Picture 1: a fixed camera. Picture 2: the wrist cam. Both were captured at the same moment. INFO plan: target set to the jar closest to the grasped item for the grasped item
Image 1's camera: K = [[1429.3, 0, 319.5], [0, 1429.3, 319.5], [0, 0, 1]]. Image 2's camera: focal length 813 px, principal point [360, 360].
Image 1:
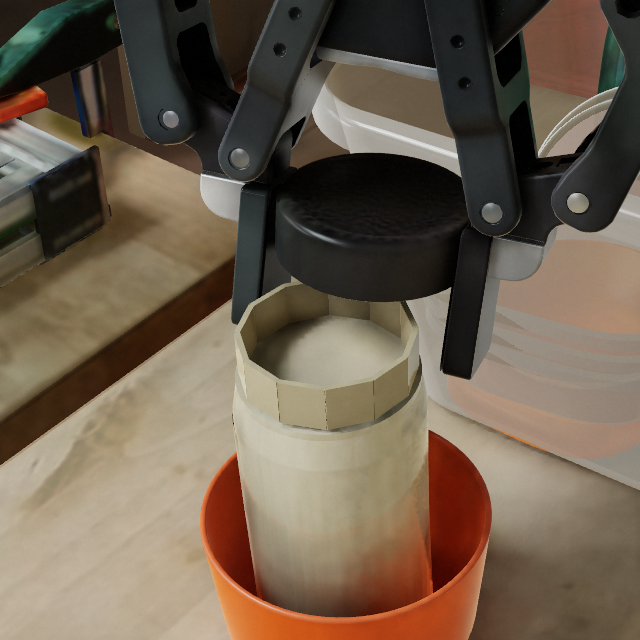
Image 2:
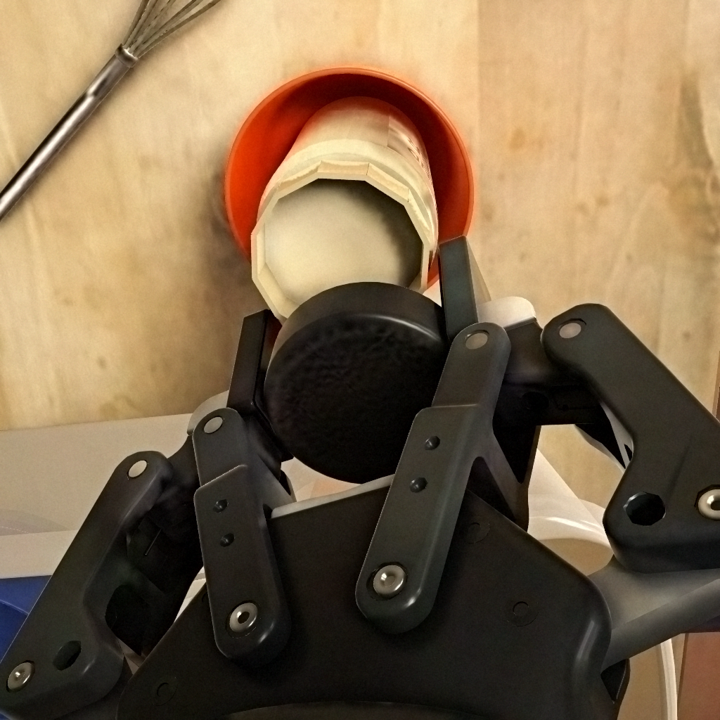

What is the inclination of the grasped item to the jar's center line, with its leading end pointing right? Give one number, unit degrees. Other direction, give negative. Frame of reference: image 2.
-1
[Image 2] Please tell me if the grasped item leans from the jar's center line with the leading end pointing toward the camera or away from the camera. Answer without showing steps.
Toward
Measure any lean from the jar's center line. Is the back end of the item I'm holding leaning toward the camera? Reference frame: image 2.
No.
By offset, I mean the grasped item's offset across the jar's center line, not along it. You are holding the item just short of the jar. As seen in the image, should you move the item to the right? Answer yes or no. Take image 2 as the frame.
No
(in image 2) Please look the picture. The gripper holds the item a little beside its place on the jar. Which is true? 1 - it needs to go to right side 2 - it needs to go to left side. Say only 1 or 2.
2
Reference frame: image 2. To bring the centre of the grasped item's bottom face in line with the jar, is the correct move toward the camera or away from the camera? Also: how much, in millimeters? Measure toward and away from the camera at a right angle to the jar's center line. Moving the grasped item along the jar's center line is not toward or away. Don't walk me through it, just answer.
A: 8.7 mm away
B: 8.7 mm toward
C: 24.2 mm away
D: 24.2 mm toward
D
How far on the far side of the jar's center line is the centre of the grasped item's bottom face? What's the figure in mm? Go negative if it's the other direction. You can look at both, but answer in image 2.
24.2
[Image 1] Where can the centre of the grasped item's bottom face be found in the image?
[374, 251]
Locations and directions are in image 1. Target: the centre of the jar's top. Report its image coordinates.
[326, 329]
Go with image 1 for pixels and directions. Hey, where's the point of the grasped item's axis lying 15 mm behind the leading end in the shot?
[378, 196]
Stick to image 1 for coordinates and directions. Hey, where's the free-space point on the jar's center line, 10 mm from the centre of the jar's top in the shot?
[324, 295]
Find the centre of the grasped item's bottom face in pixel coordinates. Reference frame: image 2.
[371, 369]
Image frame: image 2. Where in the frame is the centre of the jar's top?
[339, 262]
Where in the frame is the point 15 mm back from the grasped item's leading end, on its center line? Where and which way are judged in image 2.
[368, 406]
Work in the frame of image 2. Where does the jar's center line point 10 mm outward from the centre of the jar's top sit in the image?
[336, 277]
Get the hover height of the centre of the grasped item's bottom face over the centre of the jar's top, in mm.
5.1 mm
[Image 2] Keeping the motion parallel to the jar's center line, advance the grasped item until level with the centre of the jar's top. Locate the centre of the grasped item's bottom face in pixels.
[372, 360]
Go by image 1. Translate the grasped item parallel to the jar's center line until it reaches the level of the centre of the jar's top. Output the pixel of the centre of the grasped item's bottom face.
[375, 268]
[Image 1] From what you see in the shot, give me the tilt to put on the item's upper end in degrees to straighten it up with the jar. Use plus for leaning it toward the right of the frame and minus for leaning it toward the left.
-5°
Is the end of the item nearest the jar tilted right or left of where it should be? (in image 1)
left
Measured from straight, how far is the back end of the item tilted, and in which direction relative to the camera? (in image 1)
5°, away from the camera
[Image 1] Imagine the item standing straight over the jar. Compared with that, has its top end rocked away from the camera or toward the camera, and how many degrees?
Away from the camera, 5 degrees.
